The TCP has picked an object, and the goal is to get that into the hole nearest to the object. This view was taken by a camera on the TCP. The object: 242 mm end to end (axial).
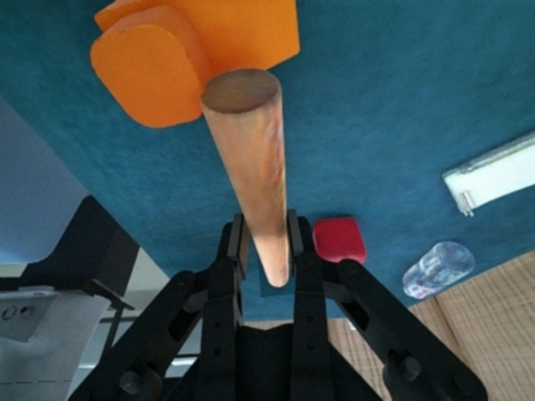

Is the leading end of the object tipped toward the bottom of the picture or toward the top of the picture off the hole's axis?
down
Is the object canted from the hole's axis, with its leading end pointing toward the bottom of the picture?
yes
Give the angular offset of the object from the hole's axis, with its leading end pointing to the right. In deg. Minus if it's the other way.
2
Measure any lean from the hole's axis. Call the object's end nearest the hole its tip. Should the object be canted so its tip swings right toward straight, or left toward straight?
Left
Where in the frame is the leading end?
(278, 275)
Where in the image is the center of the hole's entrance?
(277, 274)
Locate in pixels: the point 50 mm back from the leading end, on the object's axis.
(275, 264)
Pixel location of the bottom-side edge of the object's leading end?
(278, 287)
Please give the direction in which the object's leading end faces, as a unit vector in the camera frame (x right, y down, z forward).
[0.09, 0.52, 0.85]
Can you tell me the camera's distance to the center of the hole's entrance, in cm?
30.6 cm
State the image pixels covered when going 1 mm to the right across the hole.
0.8
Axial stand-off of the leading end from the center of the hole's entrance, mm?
Unclear when looking along the axis: about 0 to 29 mm. A look from the side would help.
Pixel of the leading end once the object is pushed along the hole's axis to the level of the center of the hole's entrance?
(278, 276)
